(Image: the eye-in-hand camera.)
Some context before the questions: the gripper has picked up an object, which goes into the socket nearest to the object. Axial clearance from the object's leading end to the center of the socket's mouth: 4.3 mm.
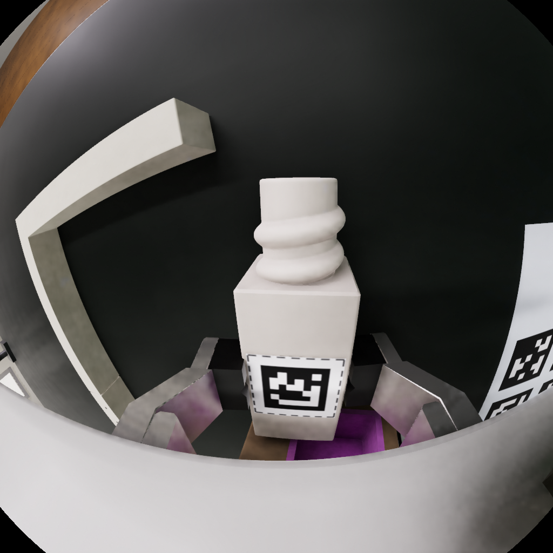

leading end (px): [297, 410]
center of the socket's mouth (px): [338, 443]
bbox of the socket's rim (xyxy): [290, 408, 380, 480]
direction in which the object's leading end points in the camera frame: [0.03, 0.93, 0.37]
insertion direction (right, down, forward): [-0.04, 0.93, 0.38]
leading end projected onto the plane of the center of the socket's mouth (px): [296, 416]

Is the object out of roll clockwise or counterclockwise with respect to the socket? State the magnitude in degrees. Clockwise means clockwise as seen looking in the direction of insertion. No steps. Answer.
3.1 degrees counterclockwise

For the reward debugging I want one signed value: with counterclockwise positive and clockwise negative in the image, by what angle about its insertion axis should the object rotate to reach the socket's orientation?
-3.1°

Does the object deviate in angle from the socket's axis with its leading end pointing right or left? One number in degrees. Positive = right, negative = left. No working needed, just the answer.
+3.8

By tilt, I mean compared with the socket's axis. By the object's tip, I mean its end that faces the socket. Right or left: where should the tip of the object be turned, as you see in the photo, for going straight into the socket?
left

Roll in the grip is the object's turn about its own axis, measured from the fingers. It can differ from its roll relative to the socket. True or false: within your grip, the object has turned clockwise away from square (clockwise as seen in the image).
True

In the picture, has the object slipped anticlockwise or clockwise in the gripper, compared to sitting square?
clockwise

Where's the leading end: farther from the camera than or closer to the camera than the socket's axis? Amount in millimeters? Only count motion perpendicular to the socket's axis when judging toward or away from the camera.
9.2 mm farther
